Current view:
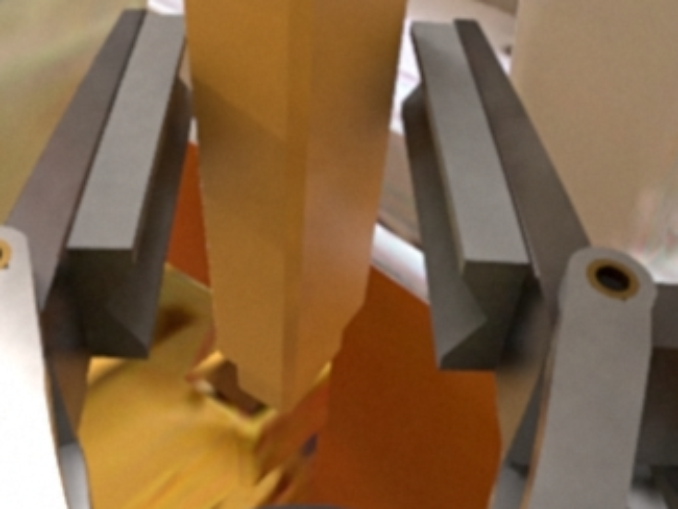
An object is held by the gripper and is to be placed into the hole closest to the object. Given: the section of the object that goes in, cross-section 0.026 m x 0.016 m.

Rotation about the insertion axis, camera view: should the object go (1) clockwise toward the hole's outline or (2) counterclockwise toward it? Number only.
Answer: 1
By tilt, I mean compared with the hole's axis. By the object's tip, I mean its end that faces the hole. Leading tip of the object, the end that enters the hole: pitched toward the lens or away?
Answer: Away
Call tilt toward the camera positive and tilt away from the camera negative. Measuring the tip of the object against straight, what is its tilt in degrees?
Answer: -13°
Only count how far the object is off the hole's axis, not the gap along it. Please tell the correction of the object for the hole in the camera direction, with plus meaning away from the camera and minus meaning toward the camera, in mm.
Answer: +8 mm
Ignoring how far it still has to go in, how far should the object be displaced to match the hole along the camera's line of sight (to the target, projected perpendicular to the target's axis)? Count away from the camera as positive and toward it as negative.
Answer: +8 mm
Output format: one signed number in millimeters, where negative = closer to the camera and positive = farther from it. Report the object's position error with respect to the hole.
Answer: -8
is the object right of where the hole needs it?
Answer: yes
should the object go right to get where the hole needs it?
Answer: no
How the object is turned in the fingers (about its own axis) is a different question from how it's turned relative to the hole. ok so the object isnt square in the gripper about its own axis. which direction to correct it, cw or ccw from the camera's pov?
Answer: ccw
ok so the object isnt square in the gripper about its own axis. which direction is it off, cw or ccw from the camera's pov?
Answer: cw
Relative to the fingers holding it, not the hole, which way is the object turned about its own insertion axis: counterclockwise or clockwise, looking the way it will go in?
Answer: Clockwise
